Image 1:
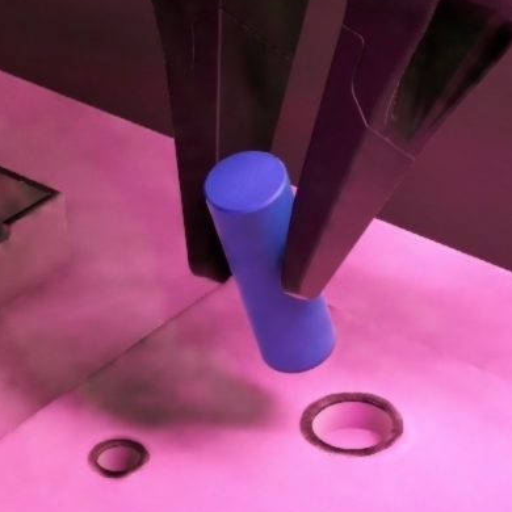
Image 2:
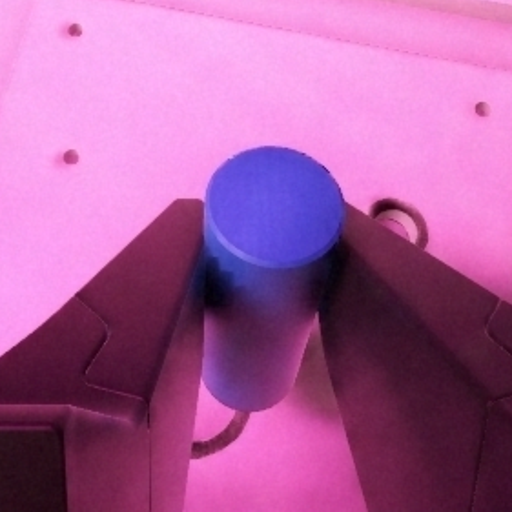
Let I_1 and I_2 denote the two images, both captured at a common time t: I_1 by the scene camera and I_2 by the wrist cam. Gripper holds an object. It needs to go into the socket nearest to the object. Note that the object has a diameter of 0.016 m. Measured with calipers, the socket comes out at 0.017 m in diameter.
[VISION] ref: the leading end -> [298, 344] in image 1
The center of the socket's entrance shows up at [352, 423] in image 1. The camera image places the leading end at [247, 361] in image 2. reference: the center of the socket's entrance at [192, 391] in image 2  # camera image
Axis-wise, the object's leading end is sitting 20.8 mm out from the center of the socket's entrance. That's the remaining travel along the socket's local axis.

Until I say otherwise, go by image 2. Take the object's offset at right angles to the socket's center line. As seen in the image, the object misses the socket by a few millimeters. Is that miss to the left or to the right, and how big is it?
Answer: To the right, 10 mm
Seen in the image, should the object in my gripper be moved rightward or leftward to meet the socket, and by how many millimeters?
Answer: Leftward, 10 mm
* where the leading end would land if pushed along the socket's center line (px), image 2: [247, 366]
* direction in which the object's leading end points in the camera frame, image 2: [-0.02, 0.65, 0.76]
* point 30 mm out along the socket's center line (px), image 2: [179, 391]
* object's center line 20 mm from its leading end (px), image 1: [277, 281]
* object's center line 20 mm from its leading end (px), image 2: [256, 310]
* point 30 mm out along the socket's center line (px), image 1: [353, 307]
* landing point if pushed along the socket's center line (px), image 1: [299, 423]
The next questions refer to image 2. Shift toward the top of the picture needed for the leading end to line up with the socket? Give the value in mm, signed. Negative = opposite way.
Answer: -4
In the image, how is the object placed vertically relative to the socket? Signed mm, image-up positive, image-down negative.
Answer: +4 mm
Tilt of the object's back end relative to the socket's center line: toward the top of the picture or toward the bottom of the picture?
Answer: up
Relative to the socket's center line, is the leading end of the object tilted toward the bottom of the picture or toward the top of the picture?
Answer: down
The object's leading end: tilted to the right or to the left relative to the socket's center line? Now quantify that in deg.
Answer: 4° left
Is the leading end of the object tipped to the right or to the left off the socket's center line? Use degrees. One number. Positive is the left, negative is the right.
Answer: 4
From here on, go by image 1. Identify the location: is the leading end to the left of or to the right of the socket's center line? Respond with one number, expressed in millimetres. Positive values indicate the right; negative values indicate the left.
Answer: -11
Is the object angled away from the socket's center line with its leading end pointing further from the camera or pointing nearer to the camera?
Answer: further
